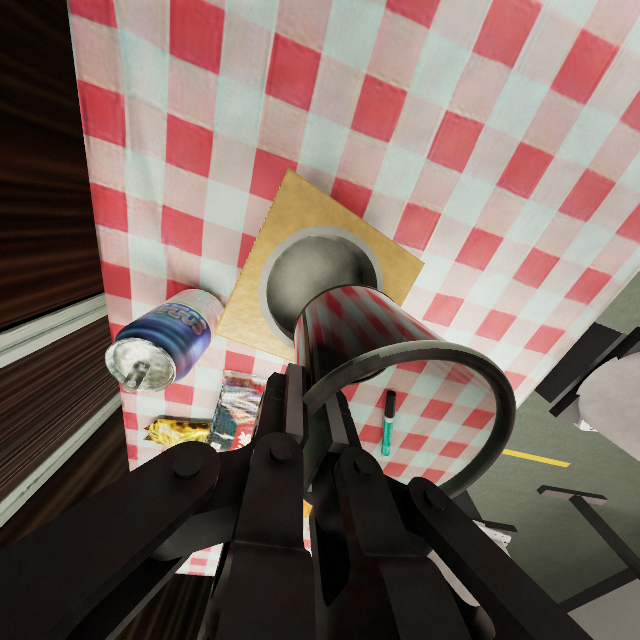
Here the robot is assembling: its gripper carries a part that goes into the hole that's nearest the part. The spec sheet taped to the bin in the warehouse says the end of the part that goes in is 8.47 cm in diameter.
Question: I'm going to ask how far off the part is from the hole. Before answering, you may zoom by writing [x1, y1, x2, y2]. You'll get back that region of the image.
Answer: [190, 130, 560, 500]
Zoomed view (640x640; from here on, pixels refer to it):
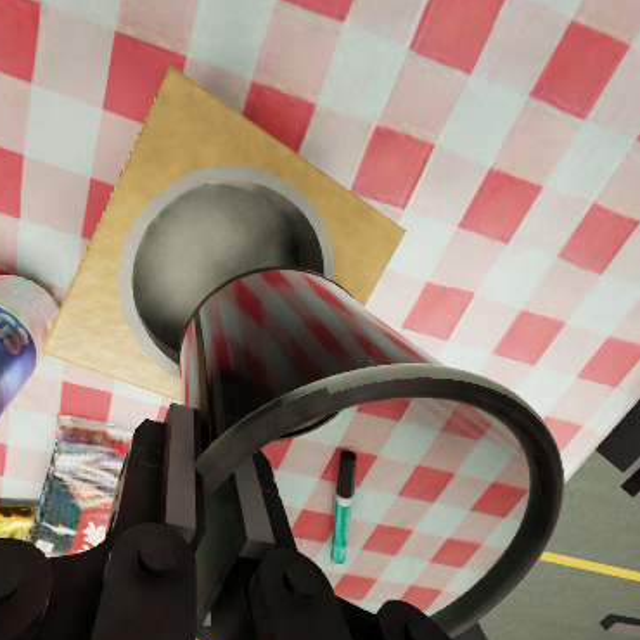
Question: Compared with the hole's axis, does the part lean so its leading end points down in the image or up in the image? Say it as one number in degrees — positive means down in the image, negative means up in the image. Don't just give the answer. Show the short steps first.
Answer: Leading end at (274, 358)
50 mm back along its center line: (308, 427)
If it were straight, that would be at (336, 409)
The difference has a component of 15.6 px down in the image
At about 2.75 px/mm, that's 15.6 / 2.75 = 5.7 mm
Its rear end leans asin(5.7 / 50) = 7° that way, so its leading end points up in the image
=> -7
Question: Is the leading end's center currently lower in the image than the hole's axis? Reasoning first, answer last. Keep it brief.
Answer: Leading end at (274, 358), hole at (234, 284)
Gap along the axis ≈ 15.5 mm
Pushed straight in, it lands at (261, 347)
Its miss has a component of 64.6 px down in the image
Scale that way ≈ 2.1 px/mm
Offset = 64.6 / 2.1 = 30.8 mm
=> yes
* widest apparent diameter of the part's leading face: 192 px
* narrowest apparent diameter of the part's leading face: 167 px
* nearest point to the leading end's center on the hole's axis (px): (246, 291)
